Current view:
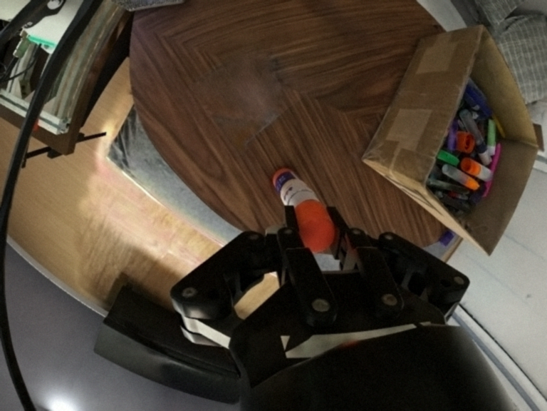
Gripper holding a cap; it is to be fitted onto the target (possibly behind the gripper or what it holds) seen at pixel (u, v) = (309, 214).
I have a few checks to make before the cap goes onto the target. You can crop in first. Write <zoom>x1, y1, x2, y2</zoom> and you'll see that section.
<zoom>250, 170, 350, 270</zoom>
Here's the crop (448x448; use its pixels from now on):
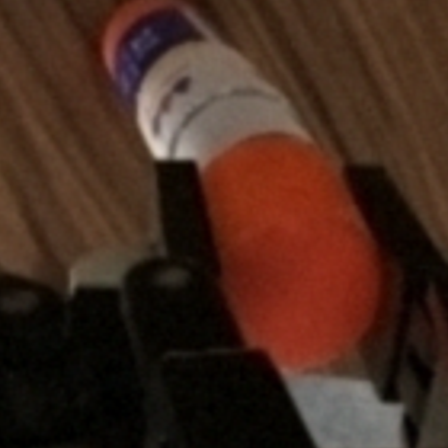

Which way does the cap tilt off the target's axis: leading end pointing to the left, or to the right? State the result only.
Right

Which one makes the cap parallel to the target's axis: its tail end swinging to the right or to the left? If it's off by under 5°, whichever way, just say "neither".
Right
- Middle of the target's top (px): (269, 200)
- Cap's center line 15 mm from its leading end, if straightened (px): (294, 254)
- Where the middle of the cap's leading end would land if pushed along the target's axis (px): (259, 203)

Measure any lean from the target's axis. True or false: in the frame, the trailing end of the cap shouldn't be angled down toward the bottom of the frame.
True

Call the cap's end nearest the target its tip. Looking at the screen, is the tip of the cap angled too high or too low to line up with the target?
Too high
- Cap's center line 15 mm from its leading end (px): (282, 260)
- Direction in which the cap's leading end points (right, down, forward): [-0.04, -0.42, 0.91]
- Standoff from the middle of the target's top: 4 mm
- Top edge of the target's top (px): (273, 131)
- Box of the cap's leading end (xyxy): [183, 137, 346, 284]
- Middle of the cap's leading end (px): (265, 213)
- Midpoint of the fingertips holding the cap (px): (264, 216)
